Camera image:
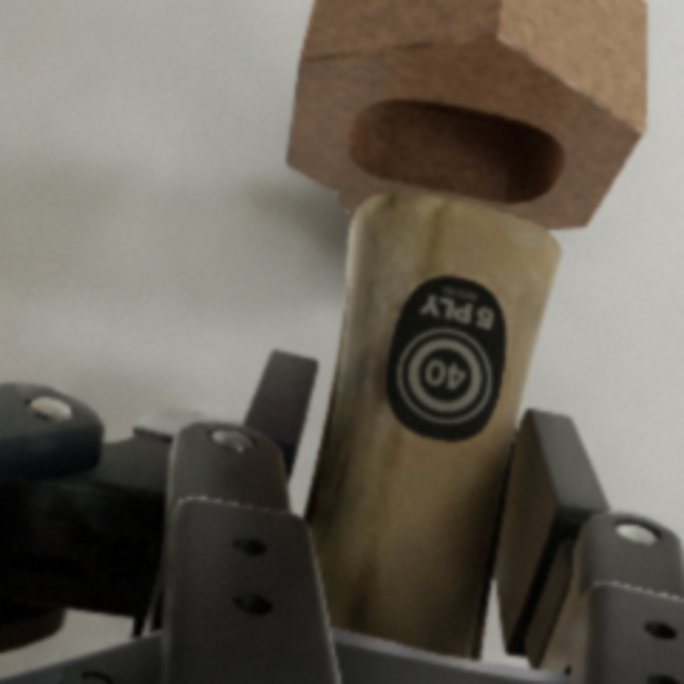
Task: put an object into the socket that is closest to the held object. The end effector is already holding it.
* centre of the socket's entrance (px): [455, 152]
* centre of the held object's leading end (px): [456, 240]
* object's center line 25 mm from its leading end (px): [429, 373]
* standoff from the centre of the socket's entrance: 13.5 mm
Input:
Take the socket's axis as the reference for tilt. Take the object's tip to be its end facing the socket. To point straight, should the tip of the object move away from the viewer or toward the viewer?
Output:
toward
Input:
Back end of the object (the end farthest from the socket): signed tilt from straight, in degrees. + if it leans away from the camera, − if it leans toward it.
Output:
-8°
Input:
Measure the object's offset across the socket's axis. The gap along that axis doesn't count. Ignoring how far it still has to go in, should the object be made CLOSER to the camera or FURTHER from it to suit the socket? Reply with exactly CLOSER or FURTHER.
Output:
CLOSER
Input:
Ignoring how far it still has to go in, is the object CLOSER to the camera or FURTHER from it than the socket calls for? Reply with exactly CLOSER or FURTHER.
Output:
FURTHER
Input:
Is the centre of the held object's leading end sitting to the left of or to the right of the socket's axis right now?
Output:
right
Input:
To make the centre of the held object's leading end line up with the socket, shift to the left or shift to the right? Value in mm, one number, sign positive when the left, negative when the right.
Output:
2.3
